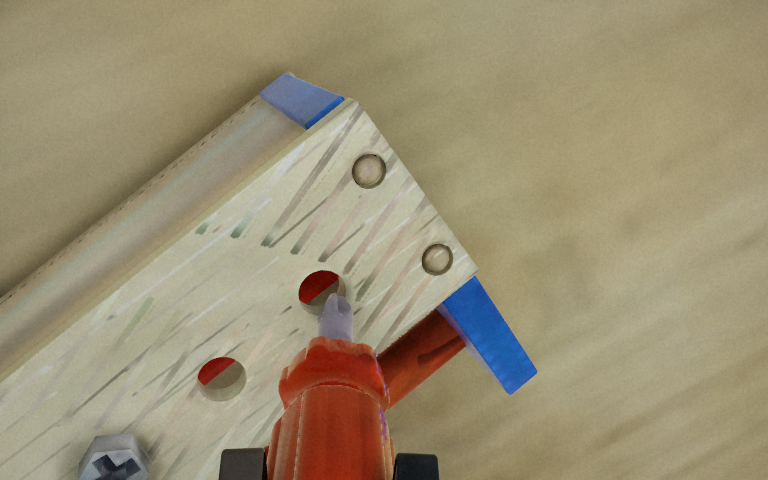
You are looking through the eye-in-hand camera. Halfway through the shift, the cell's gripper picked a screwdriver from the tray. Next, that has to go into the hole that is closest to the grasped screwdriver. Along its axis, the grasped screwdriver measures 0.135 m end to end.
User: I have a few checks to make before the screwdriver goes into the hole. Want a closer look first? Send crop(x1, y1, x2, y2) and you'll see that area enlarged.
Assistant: crop(270, 220, 400, 350)
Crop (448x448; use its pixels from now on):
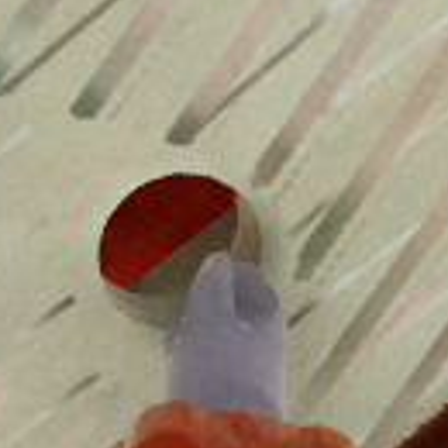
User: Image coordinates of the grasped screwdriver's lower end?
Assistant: (226, 276)
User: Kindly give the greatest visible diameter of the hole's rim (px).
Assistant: 164 px
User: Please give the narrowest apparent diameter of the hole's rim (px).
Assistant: 151 px
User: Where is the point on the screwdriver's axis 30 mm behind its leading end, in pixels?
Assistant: (225, 414)
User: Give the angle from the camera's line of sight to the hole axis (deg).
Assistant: 23°
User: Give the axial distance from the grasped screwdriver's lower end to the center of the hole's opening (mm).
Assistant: 8.7 mm
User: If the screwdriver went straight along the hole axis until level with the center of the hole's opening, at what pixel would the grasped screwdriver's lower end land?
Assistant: (204, 244)
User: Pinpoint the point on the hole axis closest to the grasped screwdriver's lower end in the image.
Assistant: (201, 284)
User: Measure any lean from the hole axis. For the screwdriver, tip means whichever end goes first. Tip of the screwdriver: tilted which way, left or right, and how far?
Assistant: 13° to the right
